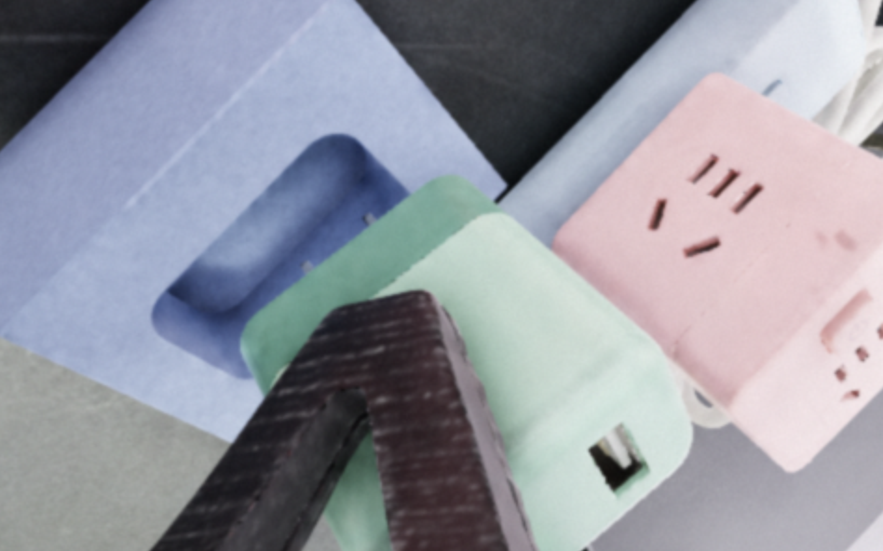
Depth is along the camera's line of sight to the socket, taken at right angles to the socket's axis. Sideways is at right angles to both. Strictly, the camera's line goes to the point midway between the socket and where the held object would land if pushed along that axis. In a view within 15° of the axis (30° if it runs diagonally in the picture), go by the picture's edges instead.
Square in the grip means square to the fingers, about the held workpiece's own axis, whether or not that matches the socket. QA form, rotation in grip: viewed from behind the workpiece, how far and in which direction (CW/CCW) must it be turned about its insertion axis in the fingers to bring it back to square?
2° CCW
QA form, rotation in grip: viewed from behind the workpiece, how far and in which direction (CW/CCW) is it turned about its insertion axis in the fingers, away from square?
2° CW
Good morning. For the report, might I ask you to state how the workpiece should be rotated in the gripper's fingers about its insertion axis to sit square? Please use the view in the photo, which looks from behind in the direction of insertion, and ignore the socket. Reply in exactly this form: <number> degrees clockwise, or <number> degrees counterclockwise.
2 degrees counterclockwise
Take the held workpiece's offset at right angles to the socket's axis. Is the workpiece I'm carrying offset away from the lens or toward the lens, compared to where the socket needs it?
It's offset toward the lens.
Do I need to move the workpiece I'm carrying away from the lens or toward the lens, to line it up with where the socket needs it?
I need to move it away from the lens.
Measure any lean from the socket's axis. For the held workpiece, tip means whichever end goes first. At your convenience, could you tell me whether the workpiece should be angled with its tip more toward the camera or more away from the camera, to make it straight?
Toward
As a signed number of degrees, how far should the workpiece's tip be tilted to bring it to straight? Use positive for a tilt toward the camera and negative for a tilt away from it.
+4°
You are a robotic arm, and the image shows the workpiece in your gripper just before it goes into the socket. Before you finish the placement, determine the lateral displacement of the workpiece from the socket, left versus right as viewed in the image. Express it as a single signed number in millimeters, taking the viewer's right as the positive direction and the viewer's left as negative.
+8 mm
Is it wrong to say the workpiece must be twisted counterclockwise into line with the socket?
No
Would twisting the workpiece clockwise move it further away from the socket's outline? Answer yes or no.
Yes
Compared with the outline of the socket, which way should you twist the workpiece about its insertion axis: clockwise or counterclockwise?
Twist it counterclockwise.
